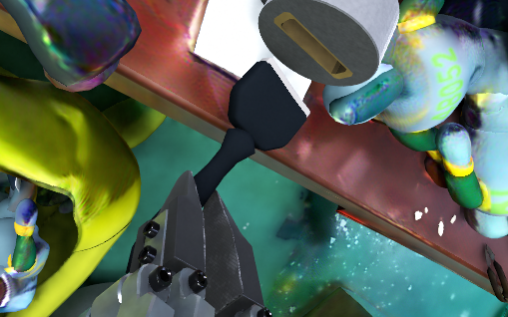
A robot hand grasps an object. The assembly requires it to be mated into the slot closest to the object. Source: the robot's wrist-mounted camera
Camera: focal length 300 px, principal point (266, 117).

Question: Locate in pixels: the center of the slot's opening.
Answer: (314, 48)
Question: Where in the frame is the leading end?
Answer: (288, 86)
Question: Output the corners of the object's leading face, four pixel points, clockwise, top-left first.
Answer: (262, 57), (272, 55), (311, 113), (301, 111)
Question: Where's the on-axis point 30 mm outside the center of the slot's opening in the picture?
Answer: (291, 91)
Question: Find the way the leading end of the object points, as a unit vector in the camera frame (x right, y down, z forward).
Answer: [0.62, -0.71, 0.33]
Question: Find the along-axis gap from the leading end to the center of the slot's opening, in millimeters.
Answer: 25.9 mm
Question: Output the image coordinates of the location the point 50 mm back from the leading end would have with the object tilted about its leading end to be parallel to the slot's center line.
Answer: (245, 165)
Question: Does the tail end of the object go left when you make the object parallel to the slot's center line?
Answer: no
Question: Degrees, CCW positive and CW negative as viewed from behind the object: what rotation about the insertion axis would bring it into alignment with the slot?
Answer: 9°
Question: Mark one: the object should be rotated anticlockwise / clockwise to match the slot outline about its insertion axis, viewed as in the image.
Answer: anticlockwise
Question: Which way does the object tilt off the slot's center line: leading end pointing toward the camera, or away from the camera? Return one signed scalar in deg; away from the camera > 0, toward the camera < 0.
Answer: 2
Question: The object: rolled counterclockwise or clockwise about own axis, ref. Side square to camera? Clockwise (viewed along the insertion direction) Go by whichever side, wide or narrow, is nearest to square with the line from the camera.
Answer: clockwise
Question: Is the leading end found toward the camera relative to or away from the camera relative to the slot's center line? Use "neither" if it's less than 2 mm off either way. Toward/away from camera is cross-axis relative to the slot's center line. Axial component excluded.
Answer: away
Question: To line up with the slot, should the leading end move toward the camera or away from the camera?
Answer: toward
